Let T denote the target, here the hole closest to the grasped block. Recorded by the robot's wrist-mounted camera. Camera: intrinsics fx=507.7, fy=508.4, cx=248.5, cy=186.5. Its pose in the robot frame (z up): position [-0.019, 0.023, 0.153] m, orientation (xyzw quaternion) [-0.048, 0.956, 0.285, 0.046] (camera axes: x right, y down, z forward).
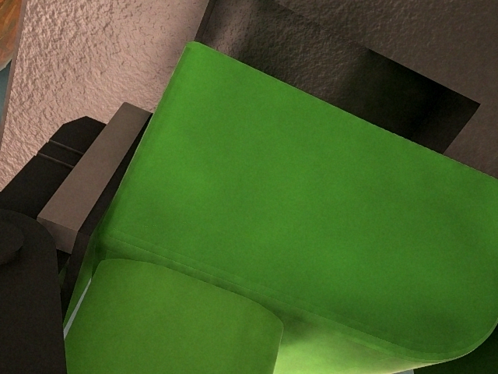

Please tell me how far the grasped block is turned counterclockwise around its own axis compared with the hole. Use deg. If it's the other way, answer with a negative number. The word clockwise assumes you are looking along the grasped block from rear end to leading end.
1
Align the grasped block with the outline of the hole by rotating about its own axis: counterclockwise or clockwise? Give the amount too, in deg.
1° clockwise
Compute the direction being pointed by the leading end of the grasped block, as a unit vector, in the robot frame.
[-0.13, -0.42, -0.90]
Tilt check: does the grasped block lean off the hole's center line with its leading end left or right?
right
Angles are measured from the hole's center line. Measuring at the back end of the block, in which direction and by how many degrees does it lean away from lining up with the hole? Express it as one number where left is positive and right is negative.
+8°
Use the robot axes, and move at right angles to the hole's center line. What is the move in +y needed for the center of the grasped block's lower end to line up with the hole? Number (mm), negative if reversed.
0.3
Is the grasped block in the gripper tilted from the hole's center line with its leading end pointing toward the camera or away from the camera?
toward
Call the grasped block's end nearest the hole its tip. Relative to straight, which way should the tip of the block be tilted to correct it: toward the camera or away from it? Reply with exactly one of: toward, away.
away
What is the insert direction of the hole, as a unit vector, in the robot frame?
[0.00, 0.00, -1.00]
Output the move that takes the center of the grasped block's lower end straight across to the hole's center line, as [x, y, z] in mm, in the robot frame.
[1.0, 0.3, 0.0]
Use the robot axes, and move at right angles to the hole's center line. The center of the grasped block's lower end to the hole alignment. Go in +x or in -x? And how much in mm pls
1.0 mm +x
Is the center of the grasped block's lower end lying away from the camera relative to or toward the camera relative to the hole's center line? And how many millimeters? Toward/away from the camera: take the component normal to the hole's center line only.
0.3 mm toward
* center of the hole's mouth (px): [289, 157]
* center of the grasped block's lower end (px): [290, 189]
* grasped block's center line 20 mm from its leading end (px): [269, 269]
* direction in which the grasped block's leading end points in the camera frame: [0.26, -0.82, 0.51]
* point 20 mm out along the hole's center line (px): [284, 202]
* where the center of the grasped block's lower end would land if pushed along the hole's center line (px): [293, 156]
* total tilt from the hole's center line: 26°
